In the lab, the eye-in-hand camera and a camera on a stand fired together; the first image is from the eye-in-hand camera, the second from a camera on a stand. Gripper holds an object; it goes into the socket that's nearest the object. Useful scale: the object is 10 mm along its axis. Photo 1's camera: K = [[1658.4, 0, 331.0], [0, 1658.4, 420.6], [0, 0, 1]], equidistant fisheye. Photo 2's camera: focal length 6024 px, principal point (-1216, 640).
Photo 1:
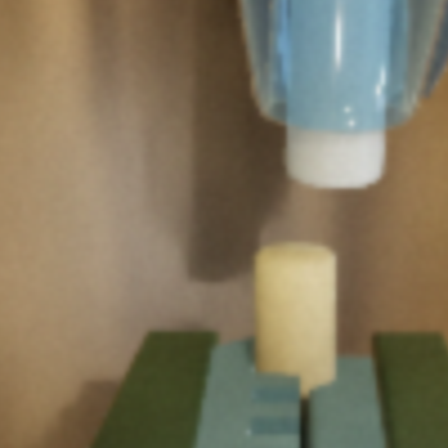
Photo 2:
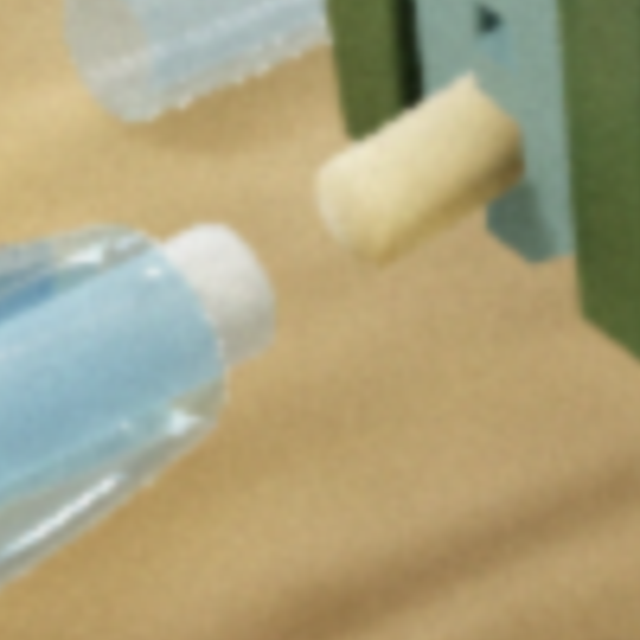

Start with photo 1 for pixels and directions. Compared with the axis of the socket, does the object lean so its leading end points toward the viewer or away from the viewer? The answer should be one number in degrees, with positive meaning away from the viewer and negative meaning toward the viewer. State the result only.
6
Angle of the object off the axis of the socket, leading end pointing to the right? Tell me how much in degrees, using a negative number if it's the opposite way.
-1
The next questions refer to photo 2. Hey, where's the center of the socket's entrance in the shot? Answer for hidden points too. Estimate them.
(235, 287)
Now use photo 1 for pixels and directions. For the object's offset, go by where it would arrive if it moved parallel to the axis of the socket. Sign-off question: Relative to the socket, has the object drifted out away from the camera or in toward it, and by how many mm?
In toward the camera, 2 mm
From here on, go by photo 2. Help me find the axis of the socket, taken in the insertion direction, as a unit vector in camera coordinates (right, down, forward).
[-0.87, 0.43, -0.24]
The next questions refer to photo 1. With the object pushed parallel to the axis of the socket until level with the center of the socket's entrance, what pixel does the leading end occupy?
(297, 187)
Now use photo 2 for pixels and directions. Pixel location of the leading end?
(349, 219)
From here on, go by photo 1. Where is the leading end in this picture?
(295, 251)
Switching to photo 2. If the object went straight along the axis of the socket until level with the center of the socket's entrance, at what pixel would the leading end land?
(269, 260)
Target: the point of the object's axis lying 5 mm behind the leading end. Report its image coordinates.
(481, 136)
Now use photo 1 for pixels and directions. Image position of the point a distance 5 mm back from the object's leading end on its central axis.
(294, 360)
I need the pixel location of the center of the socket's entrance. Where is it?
(333, 173)
